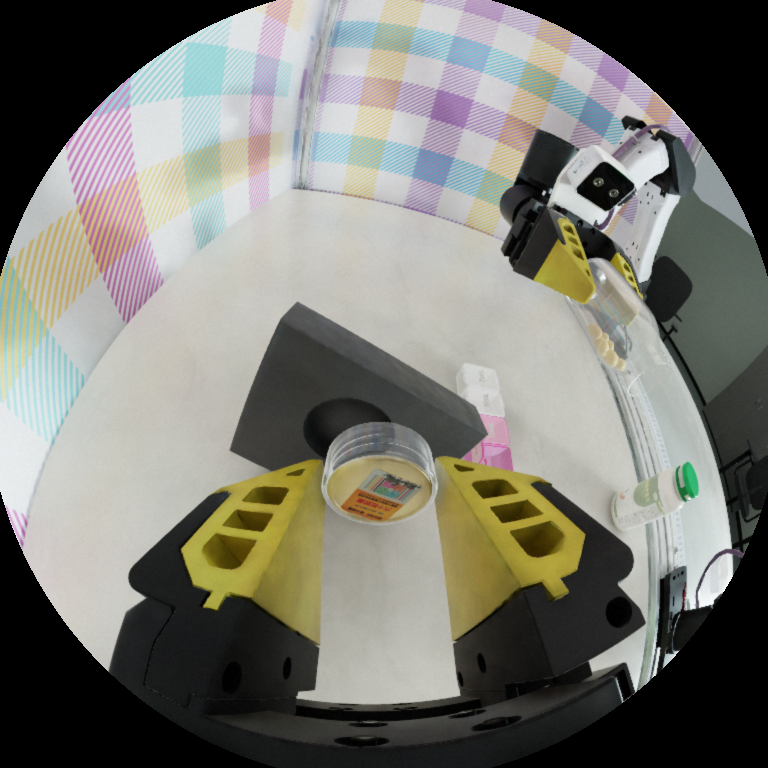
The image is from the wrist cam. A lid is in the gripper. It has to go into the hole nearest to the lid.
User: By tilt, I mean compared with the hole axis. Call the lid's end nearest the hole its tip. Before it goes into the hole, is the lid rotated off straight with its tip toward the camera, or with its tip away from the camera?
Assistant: It's rotated with its tip away from the camera.
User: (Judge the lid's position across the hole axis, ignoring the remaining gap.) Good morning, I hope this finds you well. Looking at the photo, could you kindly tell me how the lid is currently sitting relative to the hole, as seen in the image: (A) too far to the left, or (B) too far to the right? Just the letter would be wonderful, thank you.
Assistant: B
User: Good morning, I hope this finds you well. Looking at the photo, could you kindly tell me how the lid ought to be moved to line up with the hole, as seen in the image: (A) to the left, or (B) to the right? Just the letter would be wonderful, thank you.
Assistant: A
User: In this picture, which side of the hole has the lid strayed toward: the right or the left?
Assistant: It has strayed toward the right.
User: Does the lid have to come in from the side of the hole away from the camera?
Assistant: No
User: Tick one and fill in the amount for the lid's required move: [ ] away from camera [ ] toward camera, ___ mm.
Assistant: Away from camera, 4 mm
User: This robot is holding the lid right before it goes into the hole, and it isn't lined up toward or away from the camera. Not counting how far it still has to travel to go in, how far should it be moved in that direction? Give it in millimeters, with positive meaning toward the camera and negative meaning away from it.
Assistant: -4 mm
